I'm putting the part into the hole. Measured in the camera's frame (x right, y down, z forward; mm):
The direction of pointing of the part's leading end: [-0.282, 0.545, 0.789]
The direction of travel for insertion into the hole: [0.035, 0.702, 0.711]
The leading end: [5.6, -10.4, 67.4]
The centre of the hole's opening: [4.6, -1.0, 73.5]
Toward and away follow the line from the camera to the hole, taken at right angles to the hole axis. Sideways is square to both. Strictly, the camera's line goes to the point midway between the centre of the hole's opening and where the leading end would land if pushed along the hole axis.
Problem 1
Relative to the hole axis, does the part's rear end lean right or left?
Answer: Right
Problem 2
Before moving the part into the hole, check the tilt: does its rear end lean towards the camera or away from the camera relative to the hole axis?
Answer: Towards
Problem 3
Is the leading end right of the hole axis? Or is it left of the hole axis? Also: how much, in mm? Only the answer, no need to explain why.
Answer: Right, 1.3 mm
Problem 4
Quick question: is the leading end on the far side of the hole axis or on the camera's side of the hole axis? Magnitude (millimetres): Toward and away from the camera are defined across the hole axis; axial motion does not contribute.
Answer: Far side, 2.4 mm
